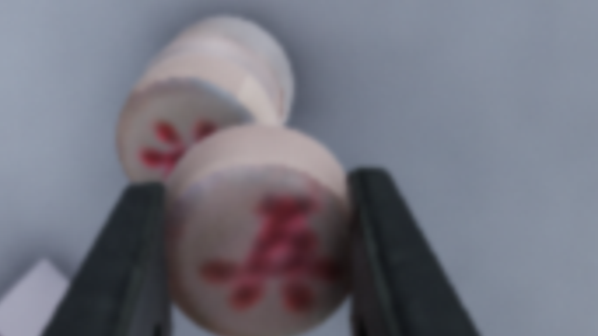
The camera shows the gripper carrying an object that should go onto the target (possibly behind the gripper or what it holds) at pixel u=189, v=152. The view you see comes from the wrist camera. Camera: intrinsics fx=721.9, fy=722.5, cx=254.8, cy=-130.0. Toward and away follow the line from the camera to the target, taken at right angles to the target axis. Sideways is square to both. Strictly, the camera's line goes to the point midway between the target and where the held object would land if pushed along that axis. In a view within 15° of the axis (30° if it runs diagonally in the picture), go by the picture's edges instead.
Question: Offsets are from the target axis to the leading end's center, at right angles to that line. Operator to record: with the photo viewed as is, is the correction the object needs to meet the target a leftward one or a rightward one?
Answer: Leftward

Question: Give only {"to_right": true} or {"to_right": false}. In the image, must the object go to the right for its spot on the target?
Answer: {"to_right": false}

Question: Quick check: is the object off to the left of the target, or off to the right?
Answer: It's off to the right.

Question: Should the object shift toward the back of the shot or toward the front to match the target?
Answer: Toward the back

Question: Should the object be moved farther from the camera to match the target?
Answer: Yes

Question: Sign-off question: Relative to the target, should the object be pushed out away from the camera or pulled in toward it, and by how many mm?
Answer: Out away from the camera, 7 mm

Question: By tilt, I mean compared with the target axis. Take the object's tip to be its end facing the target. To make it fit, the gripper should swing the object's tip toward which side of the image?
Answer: Right

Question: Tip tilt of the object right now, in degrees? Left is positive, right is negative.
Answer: +10.5°
